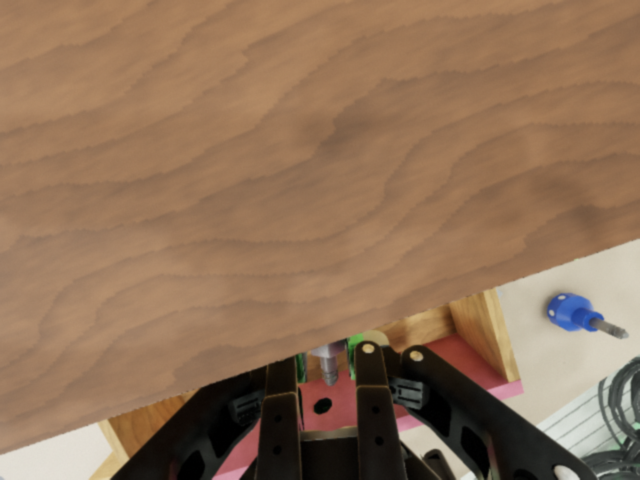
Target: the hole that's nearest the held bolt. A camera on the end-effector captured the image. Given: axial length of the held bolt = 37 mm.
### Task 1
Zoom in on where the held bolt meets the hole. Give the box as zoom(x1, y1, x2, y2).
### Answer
zoom(280, 320, 400, 440)
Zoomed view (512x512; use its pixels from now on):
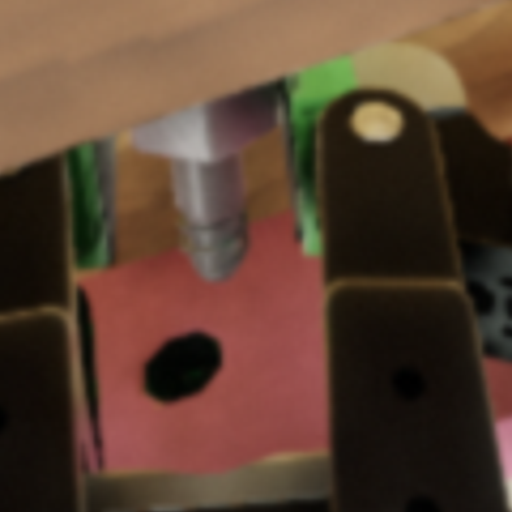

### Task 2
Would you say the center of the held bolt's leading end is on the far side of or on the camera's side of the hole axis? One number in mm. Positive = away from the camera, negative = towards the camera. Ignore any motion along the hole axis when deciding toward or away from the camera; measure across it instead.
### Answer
1

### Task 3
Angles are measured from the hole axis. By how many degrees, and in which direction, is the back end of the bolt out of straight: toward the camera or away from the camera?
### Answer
4°, toward the camera
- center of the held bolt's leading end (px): (218, 270)
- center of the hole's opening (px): (180, 361)
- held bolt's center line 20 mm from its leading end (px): (204, 138)
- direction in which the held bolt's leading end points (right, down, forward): [0.11, 0.98, 0.16]
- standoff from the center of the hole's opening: 9 mm
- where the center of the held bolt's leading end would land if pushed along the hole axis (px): (240, 324)
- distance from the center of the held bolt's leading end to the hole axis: 10 mm
